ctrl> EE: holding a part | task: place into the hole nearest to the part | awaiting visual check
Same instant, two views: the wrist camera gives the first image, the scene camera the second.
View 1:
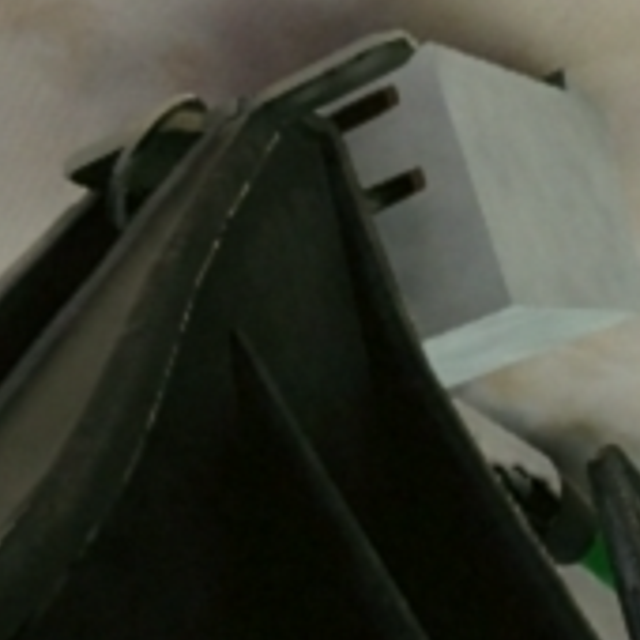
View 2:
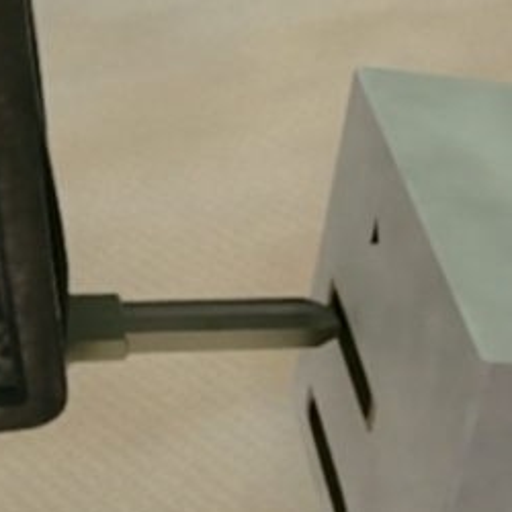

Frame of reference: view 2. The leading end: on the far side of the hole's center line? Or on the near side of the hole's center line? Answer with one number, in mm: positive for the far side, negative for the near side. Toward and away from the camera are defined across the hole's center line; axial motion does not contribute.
1.5

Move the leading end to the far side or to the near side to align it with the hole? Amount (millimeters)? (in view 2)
Near side, 1.5 mm

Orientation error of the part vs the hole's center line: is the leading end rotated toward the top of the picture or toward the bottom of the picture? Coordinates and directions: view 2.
Up

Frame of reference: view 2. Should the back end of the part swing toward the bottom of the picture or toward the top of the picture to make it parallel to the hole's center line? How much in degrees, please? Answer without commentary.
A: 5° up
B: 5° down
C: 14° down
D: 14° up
A

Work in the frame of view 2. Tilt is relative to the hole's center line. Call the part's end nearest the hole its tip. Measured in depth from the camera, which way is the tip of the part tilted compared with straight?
Toward the camera

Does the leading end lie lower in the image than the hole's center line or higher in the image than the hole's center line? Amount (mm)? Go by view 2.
Higher, 2.6 mm
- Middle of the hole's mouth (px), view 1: [356, 208]
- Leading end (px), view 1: [371, 210]
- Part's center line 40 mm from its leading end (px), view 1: [155, 140]
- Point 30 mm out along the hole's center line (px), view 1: [207, 186]
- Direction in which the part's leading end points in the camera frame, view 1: [0.58, 0.28, 0.77]
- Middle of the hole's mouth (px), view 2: [349, 352]
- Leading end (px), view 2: [336, 321]
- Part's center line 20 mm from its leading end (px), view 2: [101, 327]
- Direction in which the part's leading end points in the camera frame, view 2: [0.96, -0.04, 0.26]
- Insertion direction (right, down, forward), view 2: [0.95, 0.05, 0.32]
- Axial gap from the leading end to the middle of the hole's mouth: 1.0 mm
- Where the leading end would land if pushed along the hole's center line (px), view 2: [347, 321]
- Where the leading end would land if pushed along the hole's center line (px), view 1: [375, 211]
